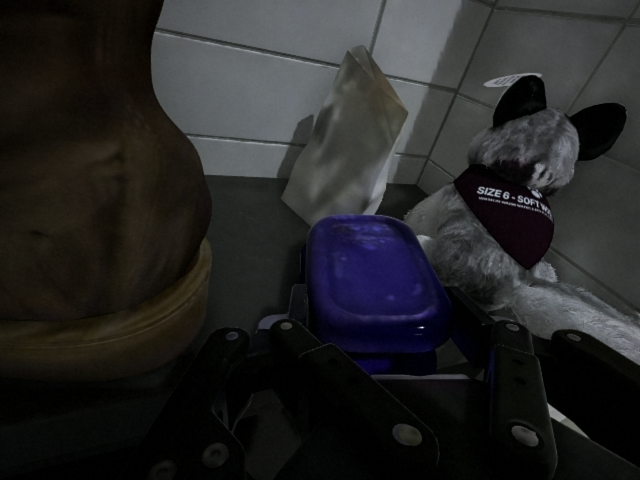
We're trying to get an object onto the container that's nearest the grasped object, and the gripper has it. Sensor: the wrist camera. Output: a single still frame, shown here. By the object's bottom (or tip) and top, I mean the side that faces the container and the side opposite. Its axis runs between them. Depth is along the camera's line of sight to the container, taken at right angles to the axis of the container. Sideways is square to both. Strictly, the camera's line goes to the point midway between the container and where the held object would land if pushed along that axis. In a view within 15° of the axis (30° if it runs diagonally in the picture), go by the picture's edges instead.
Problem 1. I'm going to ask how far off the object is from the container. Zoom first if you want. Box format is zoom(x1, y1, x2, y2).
zoom(230, 140, 570, 480)
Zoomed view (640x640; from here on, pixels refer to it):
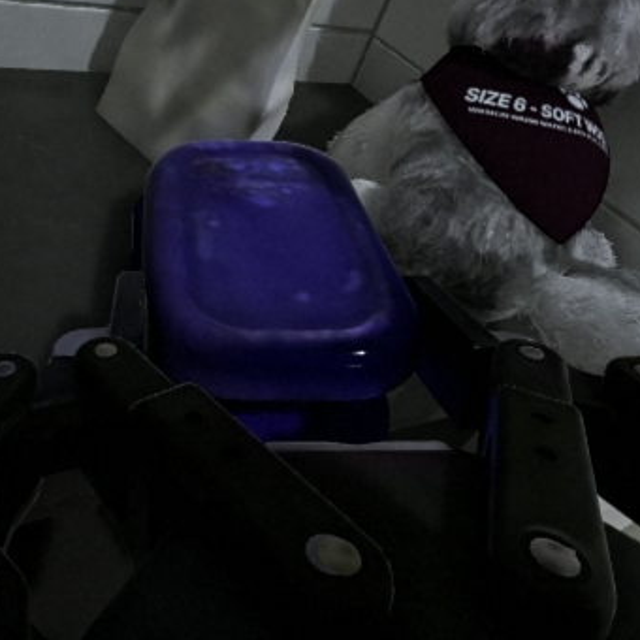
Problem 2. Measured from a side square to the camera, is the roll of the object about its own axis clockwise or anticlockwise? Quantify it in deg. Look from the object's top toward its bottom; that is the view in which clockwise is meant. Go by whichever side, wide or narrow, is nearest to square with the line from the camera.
Anticlockwise, 13 degrees
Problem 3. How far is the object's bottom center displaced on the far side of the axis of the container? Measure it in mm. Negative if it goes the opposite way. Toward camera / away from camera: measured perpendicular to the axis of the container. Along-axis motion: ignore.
+4.6
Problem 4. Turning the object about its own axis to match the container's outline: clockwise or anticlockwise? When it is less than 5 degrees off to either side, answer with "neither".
neither
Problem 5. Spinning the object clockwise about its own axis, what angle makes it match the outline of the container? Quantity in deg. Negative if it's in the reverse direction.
-1
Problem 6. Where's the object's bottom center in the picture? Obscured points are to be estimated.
(260, 248)
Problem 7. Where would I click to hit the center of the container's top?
(245, 293)
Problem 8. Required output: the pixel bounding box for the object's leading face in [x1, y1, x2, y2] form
[139, 158, 419, 400]
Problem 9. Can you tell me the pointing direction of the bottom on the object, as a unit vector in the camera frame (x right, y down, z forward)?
[-0.02, 0.84, 0.54]
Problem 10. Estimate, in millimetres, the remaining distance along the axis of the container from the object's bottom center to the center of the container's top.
14.8 mm
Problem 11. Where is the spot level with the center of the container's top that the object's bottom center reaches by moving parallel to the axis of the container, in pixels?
(246, 282)
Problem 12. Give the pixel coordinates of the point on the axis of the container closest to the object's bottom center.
(260, 259)
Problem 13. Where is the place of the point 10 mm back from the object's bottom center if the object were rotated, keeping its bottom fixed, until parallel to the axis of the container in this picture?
(270, 224)
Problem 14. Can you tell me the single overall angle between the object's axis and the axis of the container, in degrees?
12 degrees
